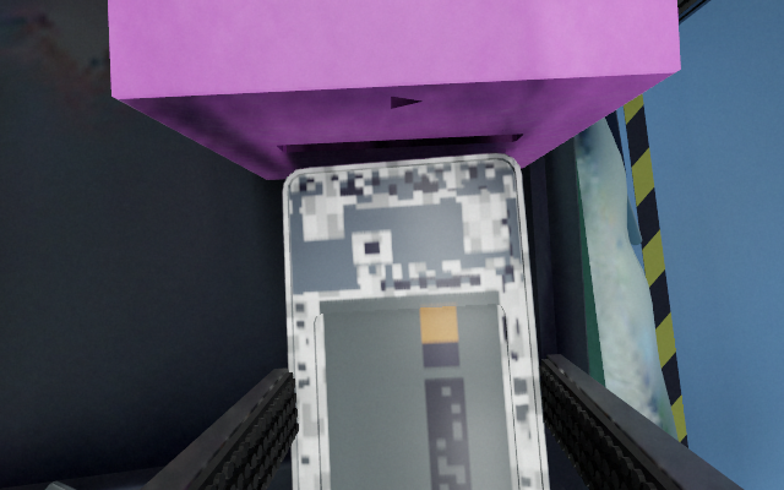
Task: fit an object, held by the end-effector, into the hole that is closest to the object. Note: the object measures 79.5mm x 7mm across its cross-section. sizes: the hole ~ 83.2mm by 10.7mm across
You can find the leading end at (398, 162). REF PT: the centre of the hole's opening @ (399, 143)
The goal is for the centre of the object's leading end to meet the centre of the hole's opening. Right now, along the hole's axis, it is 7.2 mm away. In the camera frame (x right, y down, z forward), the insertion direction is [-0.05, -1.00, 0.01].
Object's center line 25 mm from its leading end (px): (403, 235)
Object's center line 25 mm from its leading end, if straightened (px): (402, 236)
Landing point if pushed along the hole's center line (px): (397, 141)
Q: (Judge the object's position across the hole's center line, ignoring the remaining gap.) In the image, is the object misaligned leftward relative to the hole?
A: Yes
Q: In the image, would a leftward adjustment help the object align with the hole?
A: No
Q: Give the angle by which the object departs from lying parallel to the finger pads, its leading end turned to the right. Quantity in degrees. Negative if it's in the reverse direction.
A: 0
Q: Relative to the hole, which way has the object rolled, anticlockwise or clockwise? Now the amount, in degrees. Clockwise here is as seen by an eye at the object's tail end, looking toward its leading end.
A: 4° anticlockwise
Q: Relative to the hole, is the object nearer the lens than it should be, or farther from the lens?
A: Nearer
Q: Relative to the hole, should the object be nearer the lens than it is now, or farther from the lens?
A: Farther
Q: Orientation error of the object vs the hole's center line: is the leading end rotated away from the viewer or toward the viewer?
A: Away
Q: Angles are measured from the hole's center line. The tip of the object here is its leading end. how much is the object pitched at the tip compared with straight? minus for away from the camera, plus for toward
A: -5°
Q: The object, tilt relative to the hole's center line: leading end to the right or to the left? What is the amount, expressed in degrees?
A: 1° left
